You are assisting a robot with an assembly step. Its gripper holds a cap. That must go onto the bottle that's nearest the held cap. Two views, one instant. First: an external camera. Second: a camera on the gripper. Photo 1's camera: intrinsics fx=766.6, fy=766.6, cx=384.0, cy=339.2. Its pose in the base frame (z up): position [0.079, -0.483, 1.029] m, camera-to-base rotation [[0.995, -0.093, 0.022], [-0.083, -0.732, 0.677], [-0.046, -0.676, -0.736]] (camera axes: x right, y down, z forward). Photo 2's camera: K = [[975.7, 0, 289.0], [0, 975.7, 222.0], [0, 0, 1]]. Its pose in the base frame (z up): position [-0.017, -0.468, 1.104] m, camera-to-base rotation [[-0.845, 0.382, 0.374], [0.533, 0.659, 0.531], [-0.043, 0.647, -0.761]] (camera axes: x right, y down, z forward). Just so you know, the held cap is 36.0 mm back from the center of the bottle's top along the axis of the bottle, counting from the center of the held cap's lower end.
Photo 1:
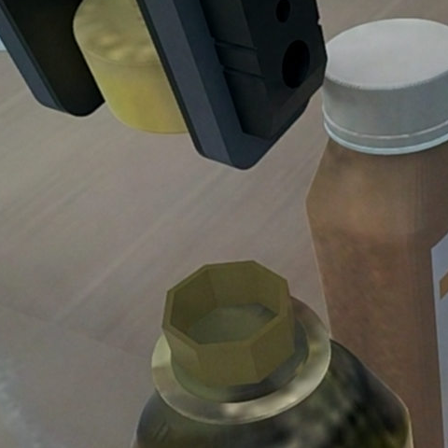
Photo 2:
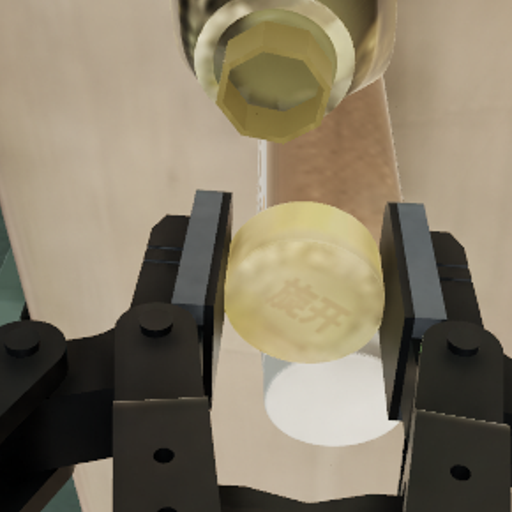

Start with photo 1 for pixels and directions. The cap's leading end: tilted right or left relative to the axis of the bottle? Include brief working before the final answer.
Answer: Leading end at (195, 82)
10 mm back along its center line: (176, 27)
If it were straight, that would be at (181, 24)
The difference has a component of 5.2 px left
At about 6.41 px/mm, that's 5.2 / 6.41 = 0.8 mm
Its rear end leans asin(0.8 / 10) = 5° that way, so its leading end points right
Answer: Right

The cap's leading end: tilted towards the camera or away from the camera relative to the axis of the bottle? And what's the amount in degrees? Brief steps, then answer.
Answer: If it were straight, the cap would be seen about 63° from end-on
It's seen about 58° from end-on
Its rear end leans 63 - 58 = 5° towards the camera, so its leading end points away from the camera
Answer: Away, 5°

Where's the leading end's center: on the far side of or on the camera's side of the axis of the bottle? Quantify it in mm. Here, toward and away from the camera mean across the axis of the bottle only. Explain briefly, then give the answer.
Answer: Photo 1: leading end at (195, 82), bottle at (226, 302)
Photo 2: leading end at (303, 262), bottle at (273, 96)
Let g be the gap along the axis, d the offset away from photo 1's camera, and s the offset to the right in photo 1
s ≈ 4.6 mm
In photo 1 it looks 36.9 mm out along the axis: 0.73 g + 0.68 d - 0.01 s = 36.9
In photo 2 it looks 9.0 mm across the axis (right is positive): 0.77 d - 0.64 s = 9.0
Solving: g = 36.2 mm, d = 15.5 mm
Answer: Far side, 15.5 mm

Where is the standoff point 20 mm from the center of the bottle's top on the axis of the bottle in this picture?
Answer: (202, 218)

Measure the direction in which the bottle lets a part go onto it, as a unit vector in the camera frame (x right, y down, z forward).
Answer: [0.05, 0.68, 0.74]

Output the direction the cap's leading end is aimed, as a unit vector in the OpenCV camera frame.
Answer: [0.10, 0.60, 0.79]

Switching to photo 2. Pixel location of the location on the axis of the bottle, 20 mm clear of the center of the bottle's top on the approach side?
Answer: (267, 152)

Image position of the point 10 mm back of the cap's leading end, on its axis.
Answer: (301, 294)

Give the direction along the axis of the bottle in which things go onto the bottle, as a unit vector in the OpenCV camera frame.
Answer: [0.04, -0.65, 0.76]

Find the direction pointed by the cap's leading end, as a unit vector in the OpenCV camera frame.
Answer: [0.04, -0.56, 0.83]

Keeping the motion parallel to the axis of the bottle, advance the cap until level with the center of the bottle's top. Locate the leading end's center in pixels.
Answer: (308, 152)

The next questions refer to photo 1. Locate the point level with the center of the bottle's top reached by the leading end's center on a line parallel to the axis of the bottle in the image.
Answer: (236, 246)

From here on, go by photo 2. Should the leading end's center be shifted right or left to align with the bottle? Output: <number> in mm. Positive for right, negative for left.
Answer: -8.5
